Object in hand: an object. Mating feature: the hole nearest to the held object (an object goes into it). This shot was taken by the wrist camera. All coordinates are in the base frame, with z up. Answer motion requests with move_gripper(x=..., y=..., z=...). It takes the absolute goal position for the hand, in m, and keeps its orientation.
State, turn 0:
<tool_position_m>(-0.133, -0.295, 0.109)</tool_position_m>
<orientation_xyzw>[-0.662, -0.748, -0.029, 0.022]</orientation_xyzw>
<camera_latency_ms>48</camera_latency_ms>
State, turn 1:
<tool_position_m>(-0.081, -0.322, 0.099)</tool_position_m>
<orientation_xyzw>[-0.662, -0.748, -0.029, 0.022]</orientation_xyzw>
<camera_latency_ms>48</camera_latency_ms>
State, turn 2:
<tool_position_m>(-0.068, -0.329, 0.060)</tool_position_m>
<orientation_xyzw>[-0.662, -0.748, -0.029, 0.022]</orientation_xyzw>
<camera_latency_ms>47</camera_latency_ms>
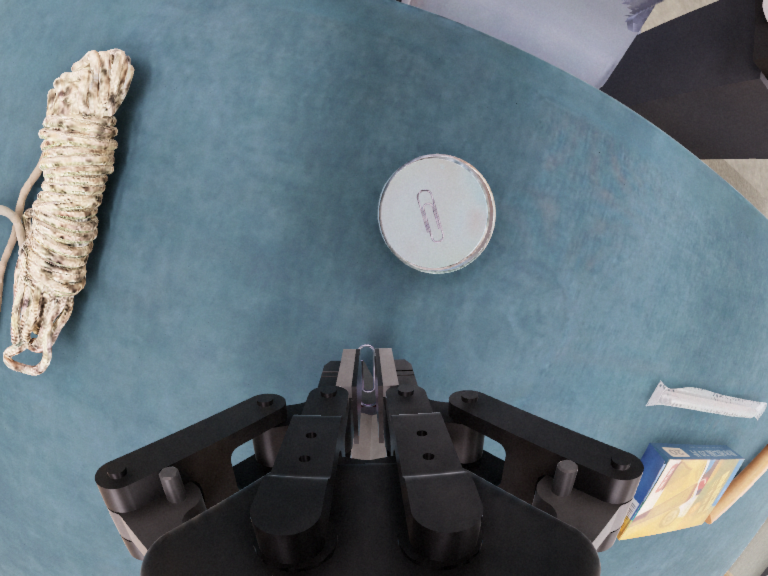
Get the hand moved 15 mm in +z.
move_gripper(x=-0.068, y=-0.329, z=0.075)
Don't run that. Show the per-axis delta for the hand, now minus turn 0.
(0.065, -0.034, -0.049)
